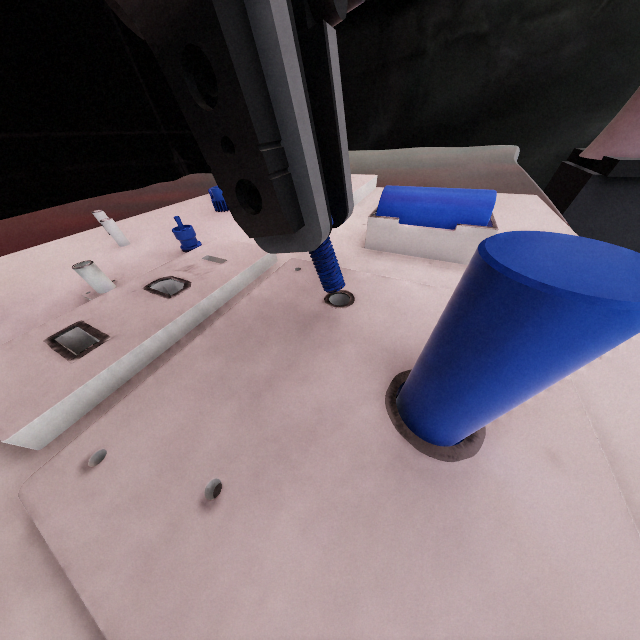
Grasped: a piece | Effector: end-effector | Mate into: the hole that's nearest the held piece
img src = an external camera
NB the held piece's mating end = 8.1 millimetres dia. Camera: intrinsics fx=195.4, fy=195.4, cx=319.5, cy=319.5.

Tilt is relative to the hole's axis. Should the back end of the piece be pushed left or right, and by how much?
Right, 18.8°
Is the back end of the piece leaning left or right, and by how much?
Left, 18.8°
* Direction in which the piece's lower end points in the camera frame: [0.35, 0.76, 0.55]
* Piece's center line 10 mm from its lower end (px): (325, 261)
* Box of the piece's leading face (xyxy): [324, 281, 345, 293]
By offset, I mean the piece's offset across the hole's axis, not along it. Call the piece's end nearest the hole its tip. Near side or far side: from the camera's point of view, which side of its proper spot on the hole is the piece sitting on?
Near side
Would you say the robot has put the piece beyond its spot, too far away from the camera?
No
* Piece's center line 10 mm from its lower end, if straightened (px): (334, 261)
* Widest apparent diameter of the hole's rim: 21 px
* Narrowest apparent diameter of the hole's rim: 13 px
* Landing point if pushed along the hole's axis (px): (334, 308)
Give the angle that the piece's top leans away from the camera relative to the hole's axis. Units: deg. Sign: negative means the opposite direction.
7.3
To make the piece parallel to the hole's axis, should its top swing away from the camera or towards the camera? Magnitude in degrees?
7.3° towards
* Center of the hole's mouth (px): (339, 298)
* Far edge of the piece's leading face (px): (335, 281)
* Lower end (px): (334, 287)
